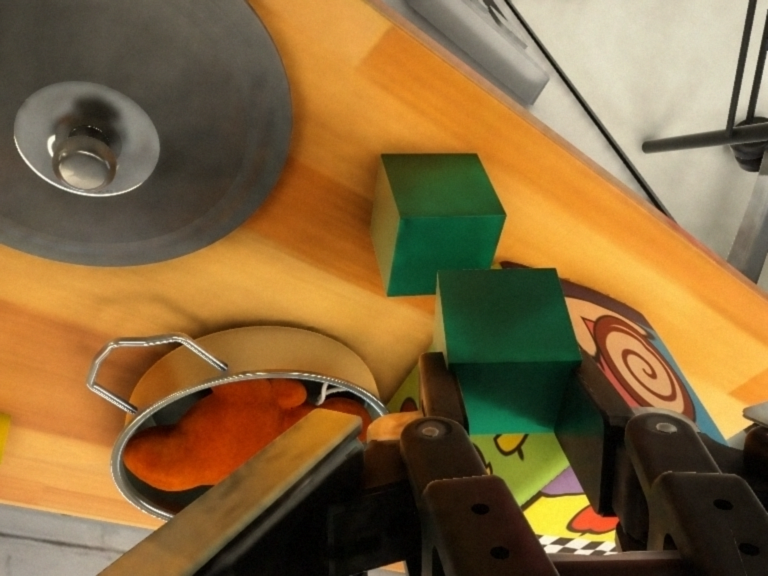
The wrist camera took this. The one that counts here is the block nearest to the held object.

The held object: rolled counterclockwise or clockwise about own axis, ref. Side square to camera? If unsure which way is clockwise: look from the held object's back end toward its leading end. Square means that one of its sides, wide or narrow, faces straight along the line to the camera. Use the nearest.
clockwise

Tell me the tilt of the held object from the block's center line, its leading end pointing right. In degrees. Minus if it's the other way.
9

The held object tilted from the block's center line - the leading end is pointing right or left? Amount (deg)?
right, 9°

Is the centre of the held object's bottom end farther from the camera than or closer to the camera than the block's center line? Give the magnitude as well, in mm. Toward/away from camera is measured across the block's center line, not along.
farther, 4.9 mm

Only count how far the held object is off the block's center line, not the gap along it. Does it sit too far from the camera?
Yes.

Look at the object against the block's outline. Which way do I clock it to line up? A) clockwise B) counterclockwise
A

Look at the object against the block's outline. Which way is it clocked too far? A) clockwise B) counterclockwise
B

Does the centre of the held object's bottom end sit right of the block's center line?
yes

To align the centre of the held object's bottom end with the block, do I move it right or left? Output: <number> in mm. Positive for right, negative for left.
-6.7

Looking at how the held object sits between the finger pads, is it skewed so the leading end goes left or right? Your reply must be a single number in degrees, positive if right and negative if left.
-1

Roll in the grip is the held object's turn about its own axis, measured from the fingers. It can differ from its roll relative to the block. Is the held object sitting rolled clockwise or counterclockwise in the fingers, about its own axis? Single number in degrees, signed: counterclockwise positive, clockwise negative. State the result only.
0
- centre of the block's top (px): [445, 257]
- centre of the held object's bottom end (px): [491, 307]
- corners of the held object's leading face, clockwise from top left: [437, 269], [556, 266], [538, 342], [432, 344]
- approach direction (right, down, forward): [-0.18, -0.70, 0.69]
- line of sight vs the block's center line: 45°
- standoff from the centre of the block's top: 18.3 mm
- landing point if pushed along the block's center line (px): [472, 260]
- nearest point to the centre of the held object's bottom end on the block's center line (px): [462, 305]
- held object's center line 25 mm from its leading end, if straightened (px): [521, 384]
